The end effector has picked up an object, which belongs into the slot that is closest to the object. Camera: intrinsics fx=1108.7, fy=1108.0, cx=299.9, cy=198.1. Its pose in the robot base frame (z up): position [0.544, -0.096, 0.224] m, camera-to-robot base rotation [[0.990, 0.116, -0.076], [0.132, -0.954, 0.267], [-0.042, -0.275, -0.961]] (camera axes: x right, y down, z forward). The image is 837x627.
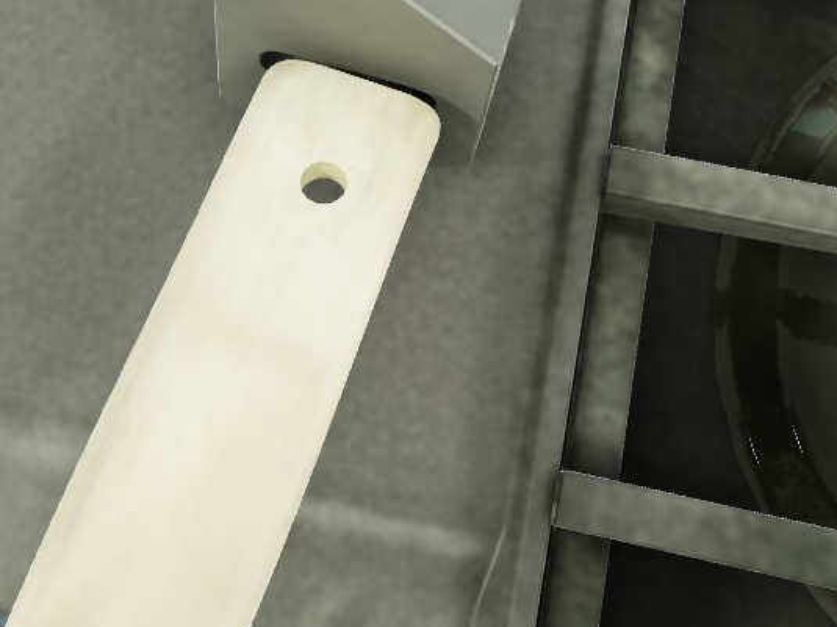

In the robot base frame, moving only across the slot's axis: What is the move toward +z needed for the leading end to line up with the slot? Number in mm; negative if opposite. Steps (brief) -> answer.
Move to the right ≈ -1.8 mm, along [0.96, -0.23, -0.13]
Move away from the viewer ≈ 4.1 mm, along [-0.20, -0.27, -0.94]
z: -1.8 × -0.13 + 4.1 × -0.94 = -3.6 mm
=> -3.6
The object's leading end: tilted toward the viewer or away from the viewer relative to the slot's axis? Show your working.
If it were straight, the object would be seen about 52° from end-on
It's seen about 59° from end-on
Its tail end leans 59 - 52 = 7° away from the viewer, so its leading end points toward the viewer
=> toward
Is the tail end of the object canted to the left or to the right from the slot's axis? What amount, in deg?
2° left
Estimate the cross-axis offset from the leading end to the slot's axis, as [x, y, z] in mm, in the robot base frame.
[-2.5, -0.7, -3.6]
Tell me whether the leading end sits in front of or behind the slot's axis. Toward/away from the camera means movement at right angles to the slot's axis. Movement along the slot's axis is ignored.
in front
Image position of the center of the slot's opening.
(346, 82)
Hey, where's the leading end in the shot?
(358, 86)
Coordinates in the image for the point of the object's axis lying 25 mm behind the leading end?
(294, 233)
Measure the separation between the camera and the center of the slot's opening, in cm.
16.5 cm
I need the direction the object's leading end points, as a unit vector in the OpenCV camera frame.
[0.36, -0.83, 0.42]
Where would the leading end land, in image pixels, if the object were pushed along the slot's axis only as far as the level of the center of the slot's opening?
(364, 70)
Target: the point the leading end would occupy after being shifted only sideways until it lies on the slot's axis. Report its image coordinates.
(340, 97)
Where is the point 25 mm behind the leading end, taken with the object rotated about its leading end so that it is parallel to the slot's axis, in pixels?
(303, 226)
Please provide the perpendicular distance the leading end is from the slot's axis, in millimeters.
4.4
